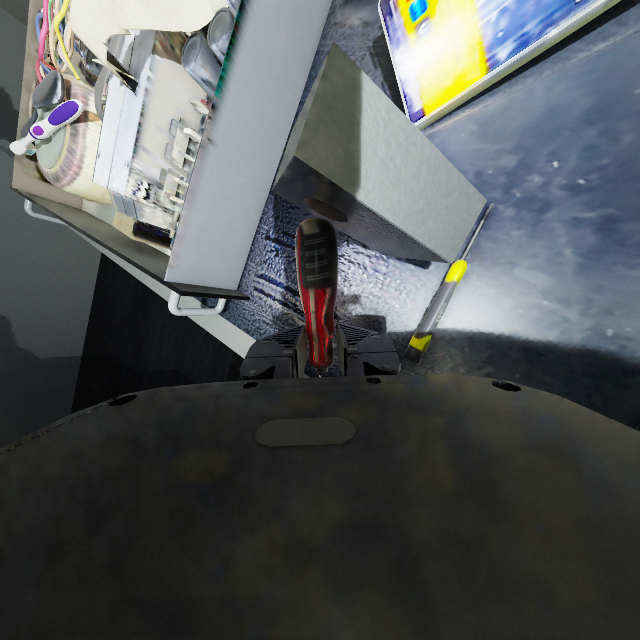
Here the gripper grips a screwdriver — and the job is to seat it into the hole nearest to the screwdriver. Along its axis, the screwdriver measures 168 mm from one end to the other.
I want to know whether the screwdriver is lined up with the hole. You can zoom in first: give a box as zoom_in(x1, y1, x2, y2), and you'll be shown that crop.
zoom_in(220, 150, 420, 350)
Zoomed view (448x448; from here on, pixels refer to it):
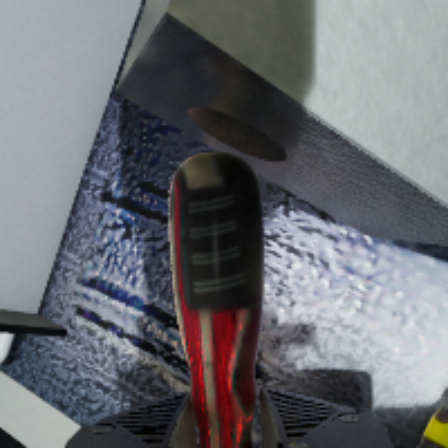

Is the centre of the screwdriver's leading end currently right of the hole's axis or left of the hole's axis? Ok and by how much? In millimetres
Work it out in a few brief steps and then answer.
Leading end at (213, 153), hole at (238, 136)
Gap along the axis ≈ 5.6 mm
Pushed straight in, it lands at (219, 136)
Its miss has a component of 17.2 px left
Scale that way ≈ 3.21 px/mm
Offset = 17.2 / 3.21 = 5.4 mm
So: Left, 5.4 mm

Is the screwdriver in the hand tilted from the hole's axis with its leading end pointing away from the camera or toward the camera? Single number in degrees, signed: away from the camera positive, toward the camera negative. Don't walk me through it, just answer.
3

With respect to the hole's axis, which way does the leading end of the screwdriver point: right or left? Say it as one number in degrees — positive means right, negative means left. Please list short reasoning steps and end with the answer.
Leading end at (213, 153)
50 mm back along its center line: (220, 306)
If it were straight, that would be at (157, 294)
The difference has a component of 62.2 px right
At about 2.86 px/mm, that's 62.2 / 2.86 = 21.7 mm
Its rear end leans asin(21.7 / 50) = 26° that way, so its leading end points left
So: -26
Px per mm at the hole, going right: 3.3
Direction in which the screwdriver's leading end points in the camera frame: [-0.05, -0.98, -0.21]
